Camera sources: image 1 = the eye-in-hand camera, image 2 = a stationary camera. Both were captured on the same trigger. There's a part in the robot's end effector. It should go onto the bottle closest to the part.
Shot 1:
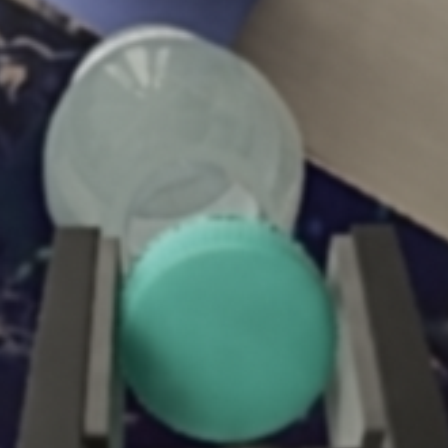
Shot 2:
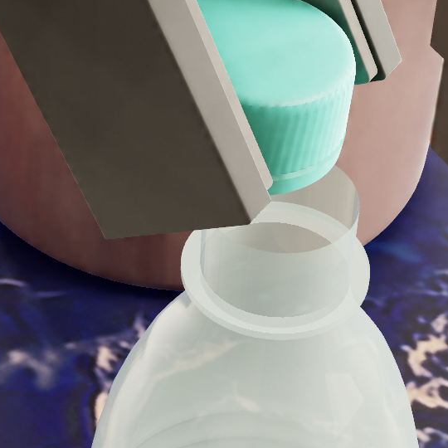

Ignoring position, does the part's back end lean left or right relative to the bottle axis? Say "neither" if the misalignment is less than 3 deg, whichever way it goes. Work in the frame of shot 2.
Right
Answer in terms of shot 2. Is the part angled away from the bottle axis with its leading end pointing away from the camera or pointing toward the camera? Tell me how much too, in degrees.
2 deg toward
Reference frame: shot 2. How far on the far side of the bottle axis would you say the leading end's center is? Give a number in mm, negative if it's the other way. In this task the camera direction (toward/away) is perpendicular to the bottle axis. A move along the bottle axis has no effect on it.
1.0
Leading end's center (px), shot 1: (224, 314)
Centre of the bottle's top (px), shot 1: (193, 228)
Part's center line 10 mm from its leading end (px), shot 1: (227, 331)
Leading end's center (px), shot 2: (238, 127)
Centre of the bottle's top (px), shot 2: (275, 262)
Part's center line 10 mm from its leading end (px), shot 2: (247, 77)
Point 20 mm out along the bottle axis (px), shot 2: (283, 173)
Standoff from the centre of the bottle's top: 28.0 mm
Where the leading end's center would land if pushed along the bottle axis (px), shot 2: (229, 255)
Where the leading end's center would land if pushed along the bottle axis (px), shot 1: (207, 266)
